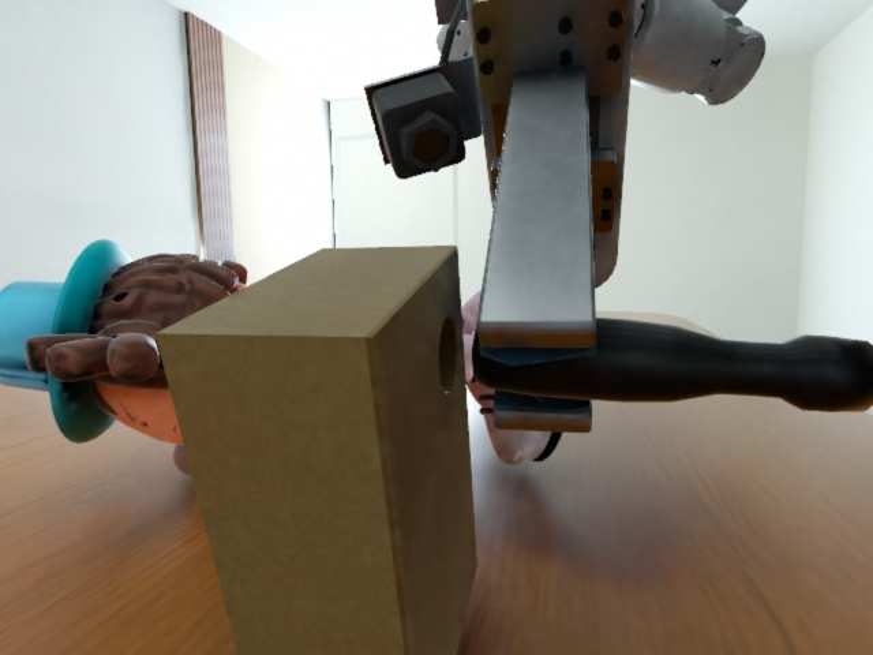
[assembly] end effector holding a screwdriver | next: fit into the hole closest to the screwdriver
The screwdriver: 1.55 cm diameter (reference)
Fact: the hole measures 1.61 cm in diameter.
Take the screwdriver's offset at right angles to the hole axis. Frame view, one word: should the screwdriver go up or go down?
down
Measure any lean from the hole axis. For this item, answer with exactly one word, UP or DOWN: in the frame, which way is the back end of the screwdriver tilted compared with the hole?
DOWN
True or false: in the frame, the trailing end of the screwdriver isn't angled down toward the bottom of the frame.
False
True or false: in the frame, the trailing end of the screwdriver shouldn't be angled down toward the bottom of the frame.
True
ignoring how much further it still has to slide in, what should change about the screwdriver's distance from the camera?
make it farther
